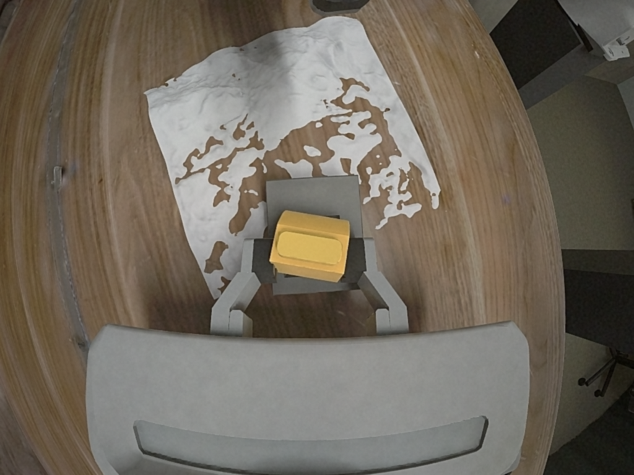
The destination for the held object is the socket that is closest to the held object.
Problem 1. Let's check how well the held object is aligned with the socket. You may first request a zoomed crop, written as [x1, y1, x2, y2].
[240, 170, 380, 310]
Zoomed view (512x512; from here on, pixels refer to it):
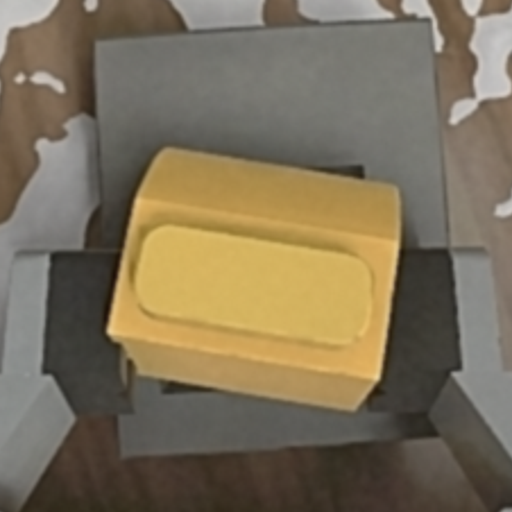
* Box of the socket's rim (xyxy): [146, 164, 377, 394]
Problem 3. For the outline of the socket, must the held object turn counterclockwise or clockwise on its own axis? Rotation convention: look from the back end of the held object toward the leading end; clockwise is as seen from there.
Counterclockwise
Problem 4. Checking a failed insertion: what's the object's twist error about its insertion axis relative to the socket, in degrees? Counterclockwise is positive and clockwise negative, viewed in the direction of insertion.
-14°
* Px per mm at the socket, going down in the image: 6.6
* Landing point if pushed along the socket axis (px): (261, 285)
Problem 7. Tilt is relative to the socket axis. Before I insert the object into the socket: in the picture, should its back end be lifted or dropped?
Dropped
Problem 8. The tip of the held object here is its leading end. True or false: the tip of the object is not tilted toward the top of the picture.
True
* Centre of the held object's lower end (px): (262, 286)
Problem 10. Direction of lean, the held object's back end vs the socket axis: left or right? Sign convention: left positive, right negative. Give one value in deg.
0
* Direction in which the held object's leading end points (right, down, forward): [-0.03, 0.28, 0.96]
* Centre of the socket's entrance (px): (262, 279)
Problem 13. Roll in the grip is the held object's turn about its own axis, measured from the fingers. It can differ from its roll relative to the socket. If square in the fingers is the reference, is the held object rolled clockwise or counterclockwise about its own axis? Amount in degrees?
Clockwise, 10°
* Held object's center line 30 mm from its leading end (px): (265, 223)
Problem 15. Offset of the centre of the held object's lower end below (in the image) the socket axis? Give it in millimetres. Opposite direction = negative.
0.9
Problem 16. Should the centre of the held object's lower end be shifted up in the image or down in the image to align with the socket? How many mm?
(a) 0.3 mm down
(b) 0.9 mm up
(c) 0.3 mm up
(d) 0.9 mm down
b
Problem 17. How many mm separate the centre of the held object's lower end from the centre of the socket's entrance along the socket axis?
Unclear when looking along the axis: about 3 to 19 mm. A look from the side would help.
